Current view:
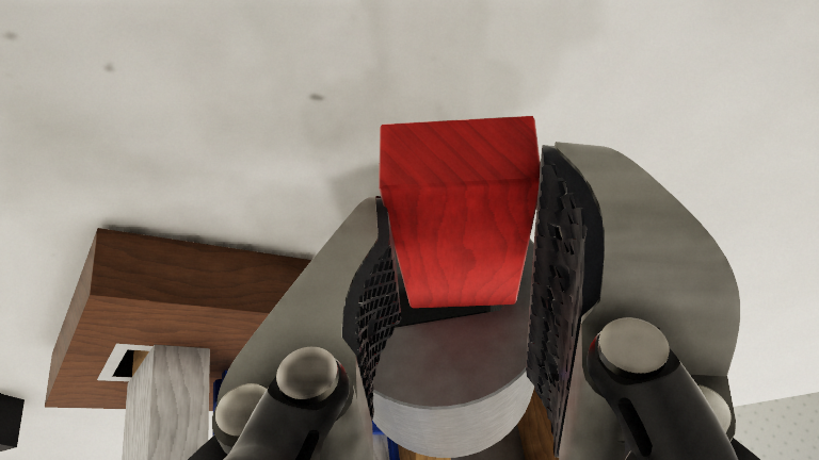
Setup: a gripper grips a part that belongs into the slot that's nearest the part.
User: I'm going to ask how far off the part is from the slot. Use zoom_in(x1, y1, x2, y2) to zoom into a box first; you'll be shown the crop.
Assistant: zoom_in(260, 90, 580, 410)
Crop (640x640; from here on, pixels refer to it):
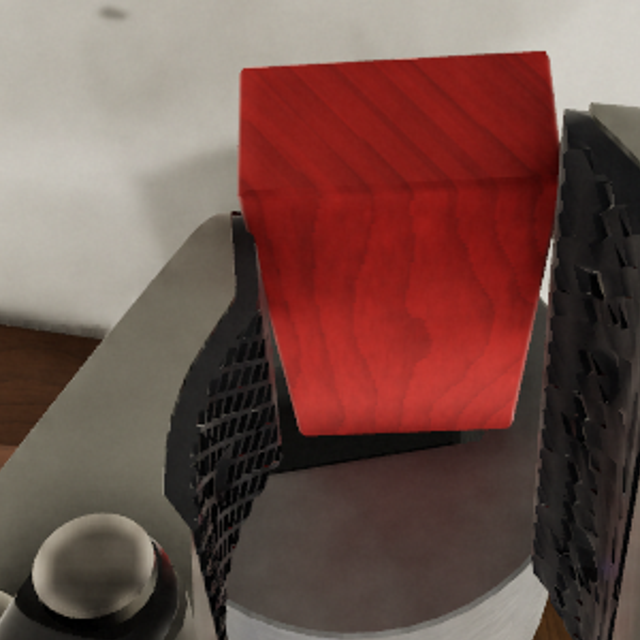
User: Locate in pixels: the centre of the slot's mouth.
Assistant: (352, 406)
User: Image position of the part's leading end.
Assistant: (404, 416)
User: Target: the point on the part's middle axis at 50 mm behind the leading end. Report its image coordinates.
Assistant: (399, 224)
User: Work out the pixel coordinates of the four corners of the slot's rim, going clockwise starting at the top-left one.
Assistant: (223, 375), (463, 336), (487, 439), (236, 480)
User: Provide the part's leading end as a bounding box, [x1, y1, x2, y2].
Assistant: [299, 393, 510, 438]
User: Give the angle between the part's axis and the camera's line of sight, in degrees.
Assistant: 22 deg
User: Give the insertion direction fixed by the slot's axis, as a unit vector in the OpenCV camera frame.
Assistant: [0.08, 0.50, 0.86]
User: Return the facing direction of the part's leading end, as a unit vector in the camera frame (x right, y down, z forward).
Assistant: [0.08, 0.47, 0.88]
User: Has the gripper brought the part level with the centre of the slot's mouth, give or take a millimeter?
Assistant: yes
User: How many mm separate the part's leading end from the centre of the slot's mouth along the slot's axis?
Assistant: 0.6 mm
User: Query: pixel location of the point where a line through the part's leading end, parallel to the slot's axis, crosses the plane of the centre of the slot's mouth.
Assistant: (404, 417)
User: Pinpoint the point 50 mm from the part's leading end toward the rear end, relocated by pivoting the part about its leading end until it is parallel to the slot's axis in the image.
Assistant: (397, 212)
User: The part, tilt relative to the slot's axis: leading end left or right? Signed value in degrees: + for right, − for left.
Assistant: 0
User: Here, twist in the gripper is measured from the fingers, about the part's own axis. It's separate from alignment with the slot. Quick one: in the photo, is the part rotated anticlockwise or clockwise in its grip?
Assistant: It's rotated anticlockwise in its grip.
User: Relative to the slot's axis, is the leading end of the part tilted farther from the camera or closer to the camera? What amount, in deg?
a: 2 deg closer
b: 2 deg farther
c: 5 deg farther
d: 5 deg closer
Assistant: b
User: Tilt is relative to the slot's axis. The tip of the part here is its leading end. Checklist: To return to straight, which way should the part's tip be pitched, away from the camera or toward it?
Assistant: The tip should be pitched 2° toward the camera.
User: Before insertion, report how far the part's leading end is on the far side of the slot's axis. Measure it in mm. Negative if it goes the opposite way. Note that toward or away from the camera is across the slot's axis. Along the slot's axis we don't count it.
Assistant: -2.2
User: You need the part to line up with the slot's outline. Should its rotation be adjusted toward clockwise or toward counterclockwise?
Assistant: It should be adjusted toward counterclockwise.
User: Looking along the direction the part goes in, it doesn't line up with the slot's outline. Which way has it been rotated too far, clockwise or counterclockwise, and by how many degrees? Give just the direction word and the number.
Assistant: clockwise 8
